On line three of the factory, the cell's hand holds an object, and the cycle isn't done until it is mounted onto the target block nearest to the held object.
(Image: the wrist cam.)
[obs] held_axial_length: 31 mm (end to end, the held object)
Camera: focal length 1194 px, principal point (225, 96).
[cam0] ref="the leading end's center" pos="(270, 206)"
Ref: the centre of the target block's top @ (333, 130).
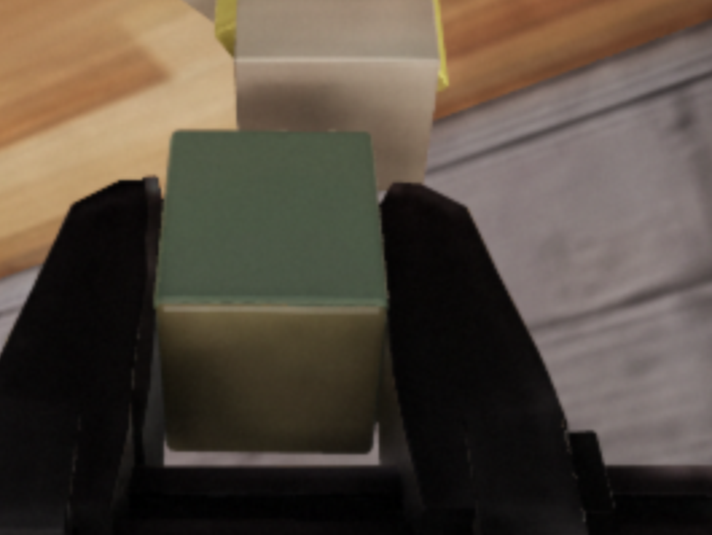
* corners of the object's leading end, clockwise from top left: (169, 125), (372, 126), (360, 278), (179, 276)
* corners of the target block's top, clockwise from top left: (232, 60), (443, 61), (424, 193), (238, 191)
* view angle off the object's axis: 45°
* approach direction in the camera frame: [0.04, -0.74, 0.68]
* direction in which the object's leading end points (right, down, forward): [0.03, -0.64, 0.77]
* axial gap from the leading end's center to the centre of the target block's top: 14.0 mm
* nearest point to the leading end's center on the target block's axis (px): (335, 205)
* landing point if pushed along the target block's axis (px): (271, 131)
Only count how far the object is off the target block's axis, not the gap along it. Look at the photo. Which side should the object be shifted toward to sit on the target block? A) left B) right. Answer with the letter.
B
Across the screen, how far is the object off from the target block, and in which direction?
9.3 mm to the left
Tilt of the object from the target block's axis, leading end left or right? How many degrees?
1° left
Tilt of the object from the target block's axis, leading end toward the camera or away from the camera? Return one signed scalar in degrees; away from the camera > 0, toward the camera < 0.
7
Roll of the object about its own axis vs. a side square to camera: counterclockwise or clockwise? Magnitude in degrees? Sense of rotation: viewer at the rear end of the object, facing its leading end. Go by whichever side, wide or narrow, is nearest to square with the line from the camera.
0°
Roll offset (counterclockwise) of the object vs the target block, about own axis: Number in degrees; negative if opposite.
-1
